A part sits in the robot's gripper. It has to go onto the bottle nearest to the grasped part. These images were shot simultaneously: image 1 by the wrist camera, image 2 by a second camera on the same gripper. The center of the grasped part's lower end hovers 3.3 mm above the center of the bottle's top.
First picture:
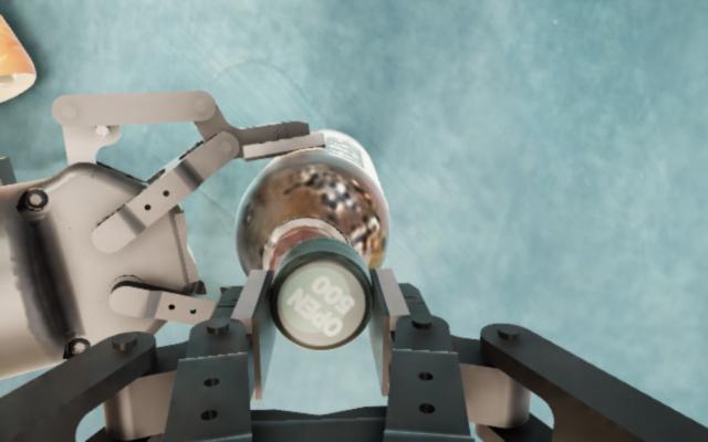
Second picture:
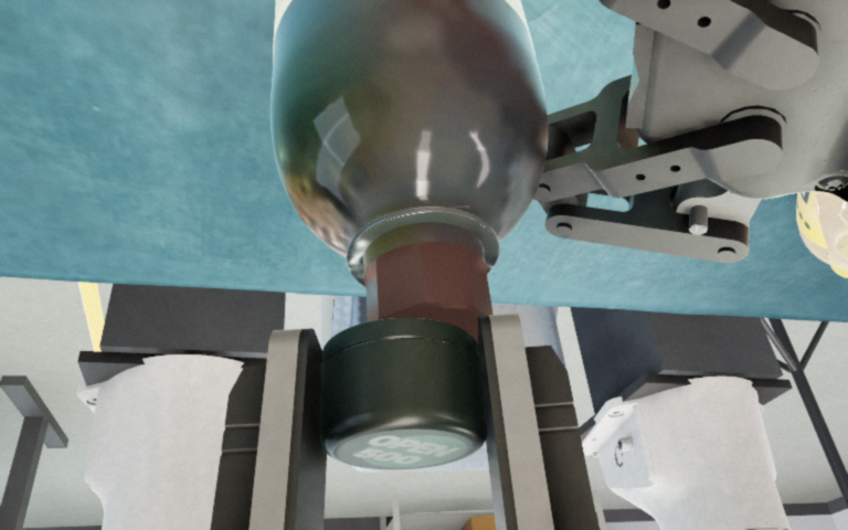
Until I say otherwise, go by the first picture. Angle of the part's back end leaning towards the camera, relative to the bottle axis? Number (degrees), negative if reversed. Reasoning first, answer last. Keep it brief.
If it were straight, the part would be seen about 21° from end-on
It's seen about 19° from end-on
Its back end leans 21 - 19 = 2° nearer to the camera, so its leading end points further from the camera
Answer: 2
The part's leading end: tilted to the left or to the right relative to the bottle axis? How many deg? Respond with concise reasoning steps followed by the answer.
Leading end at (322, 282)
10 mm back along its center line: (322, 293)
If it were straight, that would be at (321, 294)
The difference has a component of 0.7 px to the right
At about 3.4 px/mm, that's 0.7 / 3.4 = 0.2 mm
Its back end leans asin(0.2 / 10) = 1° that way, so its leading end points to the left
Answer: 1 degree left
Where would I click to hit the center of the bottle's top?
(303, 278)
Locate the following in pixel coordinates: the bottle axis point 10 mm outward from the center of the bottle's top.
(301, 290)
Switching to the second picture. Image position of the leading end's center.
(400, 352)
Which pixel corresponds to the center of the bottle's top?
(430, 334)
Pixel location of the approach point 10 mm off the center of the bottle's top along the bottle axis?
(435, 382)
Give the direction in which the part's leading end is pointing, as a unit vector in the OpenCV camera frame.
[-0.05, -0.85, 0.52]
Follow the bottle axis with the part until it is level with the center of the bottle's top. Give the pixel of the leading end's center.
(399, 337)
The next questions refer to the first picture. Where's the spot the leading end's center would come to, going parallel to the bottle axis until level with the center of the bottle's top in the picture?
(322, 278)
